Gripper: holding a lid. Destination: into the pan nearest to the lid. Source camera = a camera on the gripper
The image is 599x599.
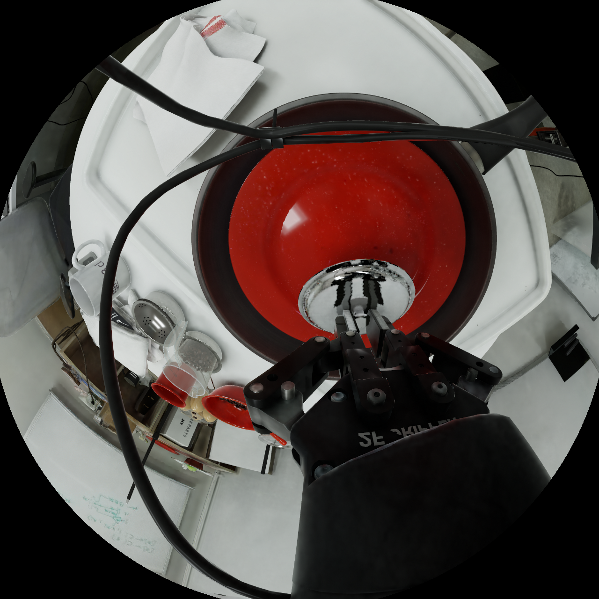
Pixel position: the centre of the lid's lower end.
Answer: (357, 303)
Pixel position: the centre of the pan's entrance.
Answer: (351, 277)
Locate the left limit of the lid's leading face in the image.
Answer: (300, 311)
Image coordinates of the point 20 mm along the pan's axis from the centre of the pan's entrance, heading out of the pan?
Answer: (352, 289)
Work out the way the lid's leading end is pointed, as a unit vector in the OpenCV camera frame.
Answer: [0.05, -0.78, 0.62]
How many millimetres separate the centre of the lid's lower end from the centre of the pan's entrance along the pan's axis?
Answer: 25 mm
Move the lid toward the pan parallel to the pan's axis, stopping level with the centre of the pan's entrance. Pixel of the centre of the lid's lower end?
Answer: (355, 288)
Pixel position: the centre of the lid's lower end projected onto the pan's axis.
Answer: (353, 292)
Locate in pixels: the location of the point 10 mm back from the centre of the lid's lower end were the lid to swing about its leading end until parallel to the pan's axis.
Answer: (358, 311)
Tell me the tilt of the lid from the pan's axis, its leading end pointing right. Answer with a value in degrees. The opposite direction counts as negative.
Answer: 0
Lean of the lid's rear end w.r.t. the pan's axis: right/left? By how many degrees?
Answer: 0°
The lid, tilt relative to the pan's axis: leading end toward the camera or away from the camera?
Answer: Toward
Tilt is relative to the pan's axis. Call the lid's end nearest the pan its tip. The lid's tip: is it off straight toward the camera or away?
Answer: Toward, by 18°.
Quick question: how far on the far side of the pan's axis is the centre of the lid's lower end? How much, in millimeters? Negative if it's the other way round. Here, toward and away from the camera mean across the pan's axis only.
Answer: 12
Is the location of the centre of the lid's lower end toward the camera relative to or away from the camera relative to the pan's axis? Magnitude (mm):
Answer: 12 mm away
